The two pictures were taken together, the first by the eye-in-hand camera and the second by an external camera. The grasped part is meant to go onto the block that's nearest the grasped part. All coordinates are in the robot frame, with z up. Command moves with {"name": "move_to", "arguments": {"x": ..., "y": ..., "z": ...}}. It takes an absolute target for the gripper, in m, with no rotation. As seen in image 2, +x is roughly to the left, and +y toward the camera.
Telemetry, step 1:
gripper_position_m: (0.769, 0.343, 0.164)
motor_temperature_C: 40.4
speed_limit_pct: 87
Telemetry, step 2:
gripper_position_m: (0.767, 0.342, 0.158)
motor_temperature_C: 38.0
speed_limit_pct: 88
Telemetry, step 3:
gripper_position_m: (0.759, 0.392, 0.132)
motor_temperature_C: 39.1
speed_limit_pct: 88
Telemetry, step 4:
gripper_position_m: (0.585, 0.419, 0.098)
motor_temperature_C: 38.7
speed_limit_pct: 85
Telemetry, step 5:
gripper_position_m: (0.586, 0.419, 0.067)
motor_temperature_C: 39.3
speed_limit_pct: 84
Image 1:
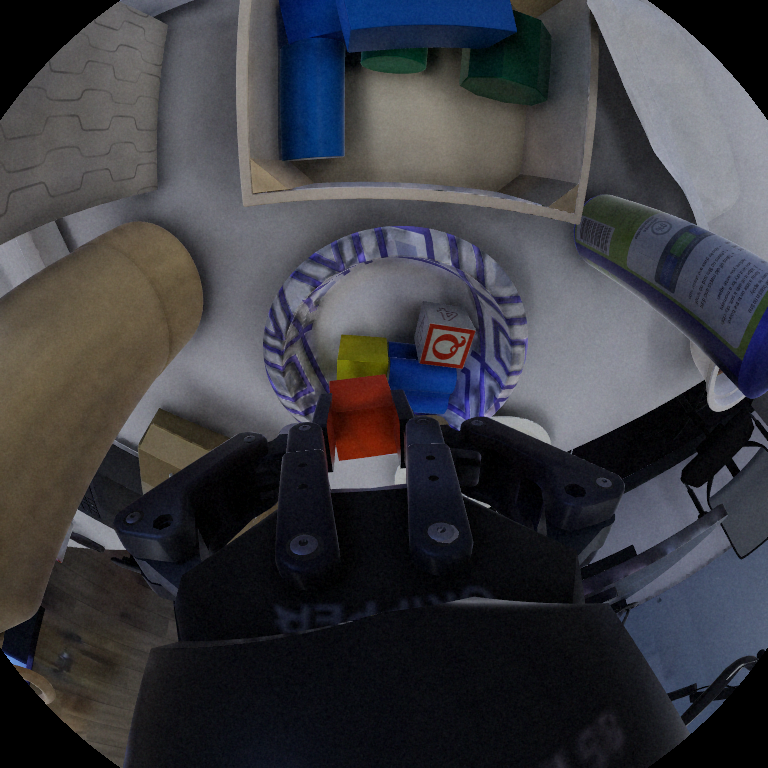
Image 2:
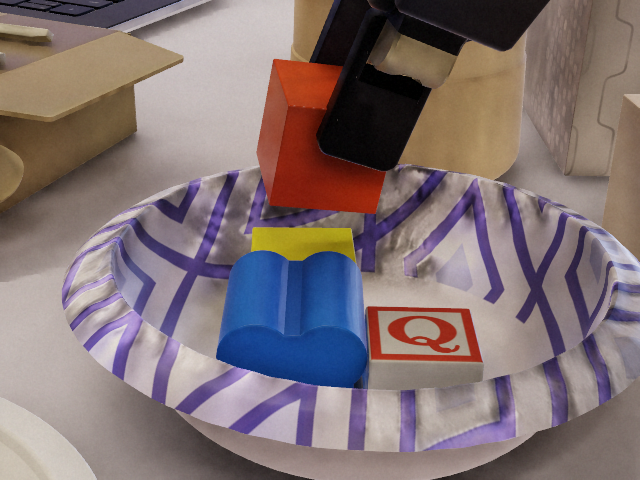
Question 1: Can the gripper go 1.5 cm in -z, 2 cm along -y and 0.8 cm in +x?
{"name": "move_to", "arguments": {"x": 0.594, "y": 0.399, "z": 0.052}}
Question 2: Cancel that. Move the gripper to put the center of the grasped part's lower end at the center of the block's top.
{"name": "move_to", "arguments": {"x": 0.589, "y": 0.420, "z": 0.047}}
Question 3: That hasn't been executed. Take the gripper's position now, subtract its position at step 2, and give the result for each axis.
(-0.181, 0.077, -0.091)
